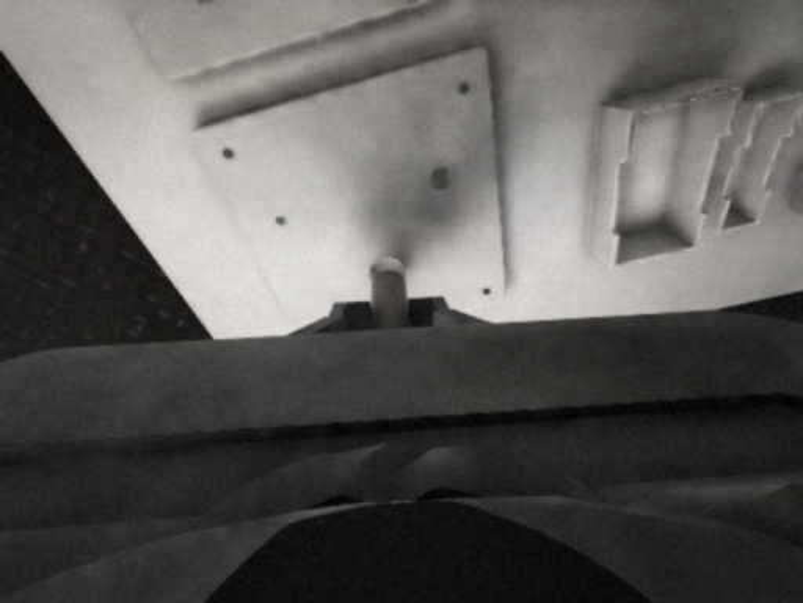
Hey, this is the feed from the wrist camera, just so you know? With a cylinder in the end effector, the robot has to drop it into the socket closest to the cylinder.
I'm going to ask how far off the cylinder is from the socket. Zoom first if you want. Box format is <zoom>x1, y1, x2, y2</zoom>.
<zoom>300, 210, 460, 370</zoom>
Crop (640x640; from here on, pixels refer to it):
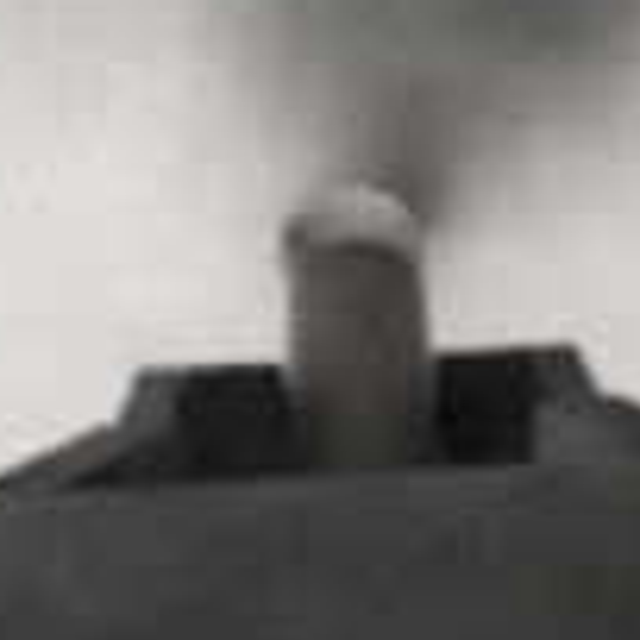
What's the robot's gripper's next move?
Swing the cylinder's back end 2 deg toward the camera, pivoting on its leading end. Shift the cylinder 2 mm toward the camera. Then push it straight in.
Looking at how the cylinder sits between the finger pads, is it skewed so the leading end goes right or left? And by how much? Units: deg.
0 deg
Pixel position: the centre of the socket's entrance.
[353, 253]
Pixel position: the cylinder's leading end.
[356, 294]
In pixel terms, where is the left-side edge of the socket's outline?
[280, 259]
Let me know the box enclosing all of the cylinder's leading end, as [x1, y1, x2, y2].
[287, 235, 424, 349]
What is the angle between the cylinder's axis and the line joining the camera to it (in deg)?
34 deg
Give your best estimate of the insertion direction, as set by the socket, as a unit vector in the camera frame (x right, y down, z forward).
[-0.07, -0.57, 0.82]
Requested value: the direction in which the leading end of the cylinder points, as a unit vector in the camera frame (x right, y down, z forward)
[-0.06, -0.60, 0.80]
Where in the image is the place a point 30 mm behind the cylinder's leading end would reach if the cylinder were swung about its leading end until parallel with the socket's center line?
[368, 455]
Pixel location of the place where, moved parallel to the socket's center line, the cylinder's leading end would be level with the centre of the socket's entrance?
[353, 265]
